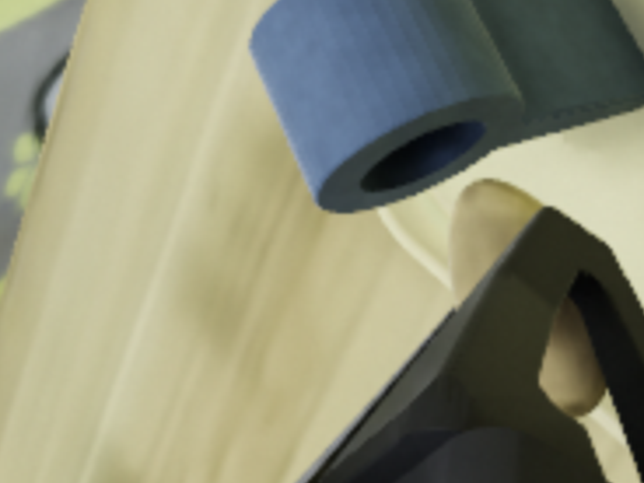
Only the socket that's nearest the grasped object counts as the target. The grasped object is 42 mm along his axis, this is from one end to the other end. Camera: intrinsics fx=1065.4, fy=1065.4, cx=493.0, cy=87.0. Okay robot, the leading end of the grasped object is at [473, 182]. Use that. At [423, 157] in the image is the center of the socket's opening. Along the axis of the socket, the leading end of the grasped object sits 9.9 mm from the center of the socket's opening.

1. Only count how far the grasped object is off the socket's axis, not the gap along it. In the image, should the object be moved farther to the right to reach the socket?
No

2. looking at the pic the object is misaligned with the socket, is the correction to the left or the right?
to the left

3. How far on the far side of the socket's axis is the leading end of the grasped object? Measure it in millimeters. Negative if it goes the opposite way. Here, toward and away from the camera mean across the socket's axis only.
-5.7
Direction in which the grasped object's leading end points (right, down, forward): [-0.44, -0.85, 0.31]
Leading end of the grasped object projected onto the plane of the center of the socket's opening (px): [448, 133]
